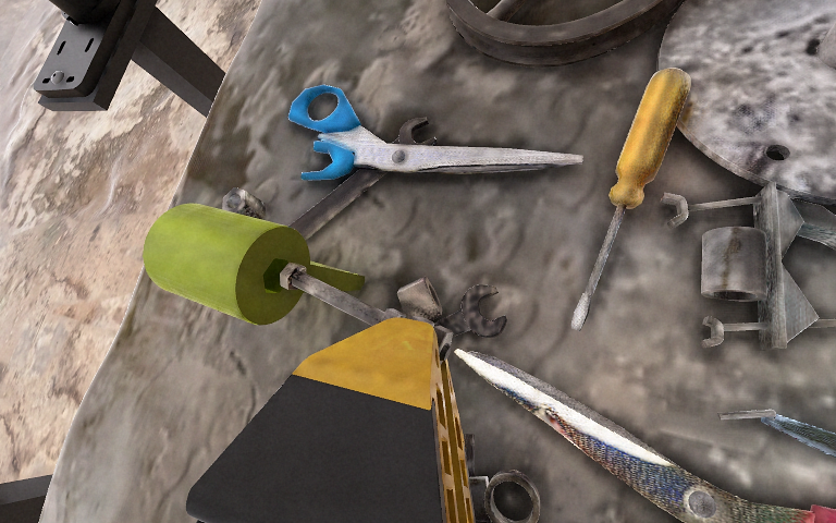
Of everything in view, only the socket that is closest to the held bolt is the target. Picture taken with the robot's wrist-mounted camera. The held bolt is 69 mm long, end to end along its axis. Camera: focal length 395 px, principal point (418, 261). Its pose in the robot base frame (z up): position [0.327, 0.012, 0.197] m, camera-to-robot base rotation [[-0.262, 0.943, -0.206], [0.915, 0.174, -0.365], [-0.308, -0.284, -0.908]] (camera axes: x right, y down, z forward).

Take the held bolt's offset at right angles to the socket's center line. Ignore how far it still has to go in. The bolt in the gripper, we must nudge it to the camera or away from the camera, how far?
Away from the camera, 2.9 mm.
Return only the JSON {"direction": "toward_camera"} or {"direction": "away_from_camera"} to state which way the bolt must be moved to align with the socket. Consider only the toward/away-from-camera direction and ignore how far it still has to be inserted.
{"direction": "away_from_camera"}
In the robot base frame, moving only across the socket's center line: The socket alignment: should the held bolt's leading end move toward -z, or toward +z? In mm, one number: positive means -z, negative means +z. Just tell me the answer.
3.0
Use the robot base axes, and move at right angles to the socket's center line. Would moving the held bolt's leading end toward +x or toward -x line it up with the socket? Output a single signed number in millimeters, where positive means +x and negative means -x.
1.9
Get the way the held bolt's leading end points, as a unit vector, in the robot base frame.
[-0.19, -0.98, 0.02]
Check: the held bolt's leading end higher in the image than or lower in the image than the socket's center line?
Higher
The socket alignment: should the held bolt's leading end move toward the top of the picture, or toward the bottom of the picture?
Down
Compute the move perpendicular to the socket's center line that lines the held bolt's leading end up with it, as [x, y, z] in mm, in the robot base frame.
[1.9, -0.1, -3.0]
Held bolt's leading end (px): (289, 274)
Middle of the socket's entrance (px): (277, 276)
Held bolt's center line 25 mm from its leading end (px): (340, 300)
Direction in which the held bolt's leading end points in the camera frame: [-0.86, -0.35, 0.38]
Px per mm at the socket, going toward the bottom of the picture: 2.5
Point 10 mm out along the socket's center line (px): (296, 282)
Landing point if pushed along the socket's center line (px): (273, 269)
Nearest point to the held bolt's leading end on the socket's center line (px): (292, 281)
